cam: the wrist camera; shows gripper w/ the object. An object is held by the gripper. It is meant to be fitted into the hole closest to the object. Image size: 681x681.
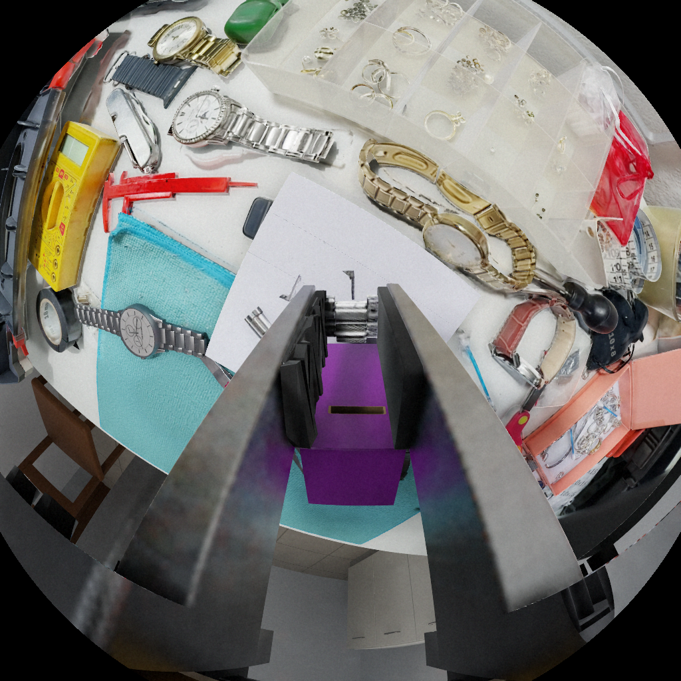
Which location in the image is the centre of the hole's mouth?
(357, 410)
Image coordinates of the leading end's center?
(351, 341)
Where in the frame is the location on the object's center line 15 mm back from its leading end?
(351, 298)
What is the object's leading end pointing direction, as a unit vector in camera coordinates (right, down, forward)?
[0.03, 0.88, 0.48]
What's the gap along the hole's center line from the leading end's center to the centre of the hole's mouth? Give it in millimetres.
24.0 mm
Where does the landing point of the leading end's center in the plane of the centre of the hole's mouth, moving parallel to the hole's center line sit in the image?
(350, 401)
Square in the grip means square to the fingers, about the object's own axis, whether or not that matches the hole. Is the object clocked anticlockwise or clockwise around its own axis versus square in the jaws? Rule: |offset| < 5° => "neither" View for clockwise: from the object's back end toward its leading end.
neither
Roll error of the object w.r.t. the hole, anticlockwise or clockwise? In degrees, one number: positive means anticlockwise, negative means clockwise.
-1
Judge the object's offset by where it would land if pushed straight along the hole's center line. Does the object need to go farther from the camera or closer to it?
Closer to the camera, by 5.4 mm.
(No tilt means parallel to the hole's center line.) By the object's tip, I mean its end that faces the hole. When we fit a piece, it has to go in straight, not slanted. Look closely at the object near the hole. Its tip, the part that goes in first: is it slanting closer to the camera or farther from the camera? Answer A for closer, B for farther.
B
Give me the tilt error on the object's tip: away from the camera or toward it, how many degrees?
Away from the camera, 6°
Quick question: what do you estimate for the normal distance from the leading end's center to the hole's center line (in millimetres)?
5.9 mm
